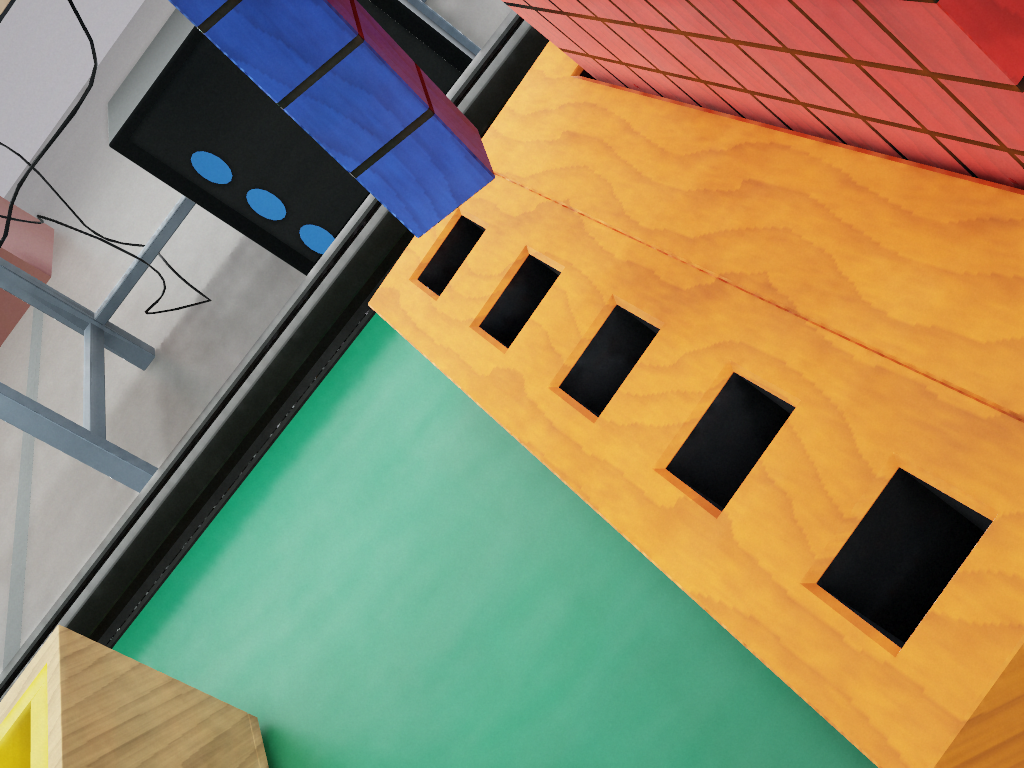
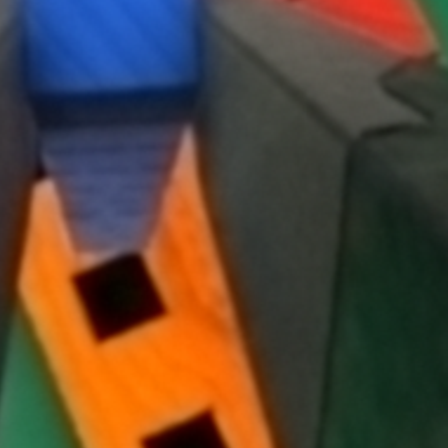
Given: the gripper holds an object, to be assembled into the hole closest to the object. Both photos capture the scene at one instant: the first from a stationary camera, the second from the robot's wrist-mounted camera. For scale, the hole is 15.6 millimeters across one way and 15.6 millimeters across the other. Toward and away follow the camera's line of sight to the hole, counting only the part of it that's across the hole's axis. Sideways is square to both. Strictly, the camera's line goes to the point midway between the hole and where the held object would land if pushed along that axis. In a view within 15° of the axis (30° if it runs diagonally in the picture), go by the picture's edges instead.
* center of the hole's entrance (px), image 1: (603, 356)
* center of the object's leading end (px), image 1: (449, 183)
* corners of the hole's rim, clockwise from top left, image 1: (612, 297), (660, 325), (594, 419), (550, 385)
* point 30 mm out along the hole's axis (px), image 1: (450, 247)
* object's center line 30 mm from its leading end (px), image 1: (304, 38)
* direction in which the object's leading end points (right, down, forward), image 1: [0.60, 0.54, 0.59]
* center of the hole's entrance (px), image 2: (118, 294)
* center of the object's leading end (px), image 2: (108, 214)
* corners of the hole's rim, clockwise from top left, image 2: (65, 274), (139, 240), (171, 314), (96, 347)
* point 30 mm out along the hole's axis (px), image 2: (89, 269)
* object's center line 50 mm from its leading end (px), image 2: (109, 172)
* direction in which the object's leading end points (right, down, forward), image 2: [-0.01, 0.26, 0.96]
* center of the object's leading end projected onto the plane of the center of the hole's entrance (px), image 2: (137, 247)
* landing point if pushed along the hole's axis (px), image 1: (612, 303)
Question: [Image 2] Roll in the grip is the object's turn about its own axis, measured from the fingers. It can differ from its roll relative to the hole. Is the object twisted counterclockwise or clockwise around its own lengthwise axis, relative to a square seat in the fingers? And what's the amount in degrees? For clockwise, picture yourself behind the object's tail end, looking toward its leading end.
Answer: counterclockwise, 0.2°
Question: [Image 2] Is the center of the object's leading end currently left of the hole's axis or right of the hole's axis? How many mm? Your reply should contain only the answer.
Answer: right, 4 mm
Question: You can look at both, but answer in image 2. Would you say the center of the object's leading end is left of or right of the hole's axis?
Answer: right
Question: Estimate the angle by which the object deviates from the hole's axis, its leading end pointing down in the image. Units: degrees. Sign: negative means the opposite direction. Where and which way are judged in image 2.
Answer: -5.0
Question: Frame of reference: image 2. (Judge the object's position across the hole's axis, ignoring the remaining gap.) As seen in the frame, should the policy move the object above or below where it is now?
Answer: Below
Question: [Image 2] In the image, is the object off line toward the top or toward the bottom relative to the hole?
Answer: Toward the top
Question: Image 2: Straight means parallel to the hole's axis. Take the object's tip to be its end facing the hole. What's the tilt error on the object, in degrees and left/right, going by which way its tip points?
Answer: 10.2° left
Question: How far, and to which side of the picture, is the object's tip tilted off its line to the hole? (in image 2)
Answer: 10.2° to the left
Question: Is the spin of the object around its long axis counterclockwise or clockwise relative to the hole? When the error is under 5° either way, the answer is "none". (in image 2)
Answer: clockwise
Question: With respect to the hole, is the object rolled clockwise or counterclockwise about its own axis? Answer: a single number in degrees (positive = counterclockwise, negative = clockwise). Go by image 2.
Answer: -20.7
